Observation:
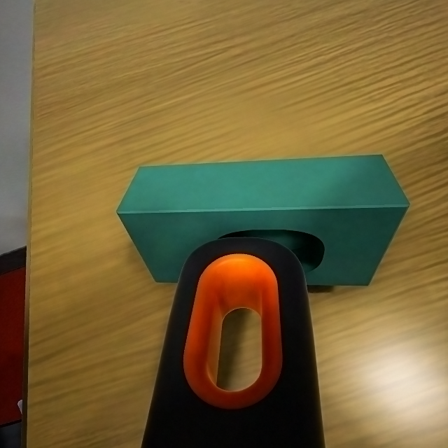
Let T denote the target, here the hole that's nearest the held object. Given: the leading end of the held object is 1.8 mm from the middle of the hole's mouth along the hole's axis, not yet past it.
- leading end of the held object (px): (243, 250)
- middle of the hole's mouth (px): (266, 255)
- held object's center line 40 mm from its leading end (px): (236, 386)
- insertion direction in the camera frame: [0.09, -0.72, 0.68]
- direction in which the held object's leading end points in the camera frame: [0.09, -0.72, 0.69]
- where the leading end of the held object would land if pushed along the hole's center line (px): (244, 246)
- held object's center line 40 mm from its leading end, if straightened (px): (237, 387)
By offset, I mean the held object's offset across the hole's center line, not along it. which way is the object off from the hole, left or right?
left
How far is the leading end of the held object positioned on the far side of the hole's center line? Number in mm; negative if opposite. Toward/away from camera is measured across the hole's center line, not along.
-5
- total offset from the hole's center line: 9 mm
